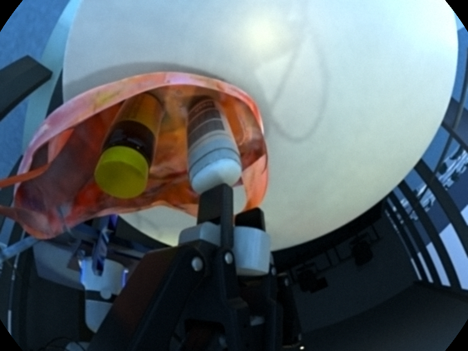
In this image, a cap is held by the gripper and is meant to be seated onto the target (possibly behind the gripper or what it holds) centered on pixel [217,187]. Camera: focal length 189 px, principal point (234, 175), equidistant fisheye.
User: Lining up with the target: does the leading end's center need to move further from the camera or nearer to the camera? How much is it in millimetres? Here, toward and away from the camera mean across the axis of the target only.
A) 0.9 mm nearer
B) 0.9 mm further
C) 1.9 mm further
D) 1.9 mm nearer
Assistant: D
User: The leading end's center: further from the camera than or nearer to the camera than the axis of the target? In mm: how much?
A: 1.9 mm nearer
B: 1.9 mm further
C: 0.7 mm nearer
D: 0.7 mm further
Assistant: B
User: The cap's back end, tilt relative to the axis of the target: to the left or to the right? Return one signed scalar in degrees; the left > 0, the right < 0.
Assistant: 19
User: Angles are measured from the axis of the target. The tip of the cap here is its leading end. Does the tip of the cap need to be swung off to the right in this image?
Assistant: No.
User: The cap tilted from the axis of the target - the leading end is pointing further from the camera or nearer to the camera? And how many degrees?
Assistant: 6° nearer
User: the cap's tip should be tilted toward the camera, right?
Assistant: no
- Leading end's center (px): (234, 237)
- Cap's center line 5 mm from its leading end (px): (233, 245)
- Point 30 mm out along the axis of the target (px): (225, 225)
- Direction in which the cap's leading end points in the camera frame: [0.13, -0.80, 0.58]
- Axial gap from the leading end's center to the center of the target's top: 38.1 mm
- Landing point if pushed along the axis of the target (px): (223, 187)
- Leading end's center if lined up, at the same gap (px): (228, 237)
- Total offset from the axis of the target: 4.0 mm
